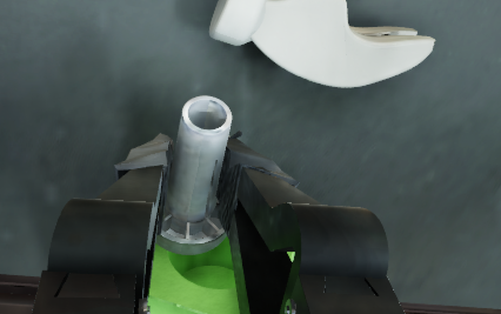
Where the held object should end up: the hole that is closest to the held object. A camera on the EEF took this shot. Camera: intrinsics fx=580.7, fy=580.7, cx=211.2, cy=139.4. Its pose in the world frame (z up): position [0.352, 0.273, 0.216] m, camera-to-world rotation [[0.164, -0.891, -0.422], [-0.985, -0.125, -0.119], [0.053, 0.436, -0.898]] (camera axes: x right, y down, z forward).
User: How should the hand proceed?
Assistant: Swing the held object's back end 5 degrees to the left and 12 degrees away from the viewer, pivoting on its leading end. Shift the held object 11 mm to the right and 10 mm toward the viewer. Then slide it straight in.
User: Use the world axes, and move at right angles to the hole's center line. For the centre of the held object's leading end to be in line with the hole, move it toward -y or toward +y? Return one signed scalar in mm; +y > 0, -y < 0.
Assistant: -11
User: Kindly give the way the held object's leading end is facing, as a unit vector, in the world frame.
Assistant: [-0.89, -0.04, -0.46]
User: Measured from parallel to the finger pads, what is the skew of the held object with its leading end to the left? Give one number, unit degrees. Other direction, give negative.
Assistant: -1
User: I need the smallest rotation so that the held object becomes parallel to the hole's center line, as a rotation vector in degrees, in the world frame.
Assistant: [-3, 12, 4]
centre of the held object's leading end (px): (186, 215)
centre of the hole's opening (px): (217, 246)
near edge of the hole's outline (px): (216, 289)
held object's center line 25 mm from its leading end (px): (194, 175)
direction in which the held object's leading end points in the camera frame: [-0.14, 0.60, 0.79]
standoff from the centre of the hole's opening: 3 mm
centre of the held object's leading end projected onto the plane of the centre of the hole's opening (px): (186, 221)
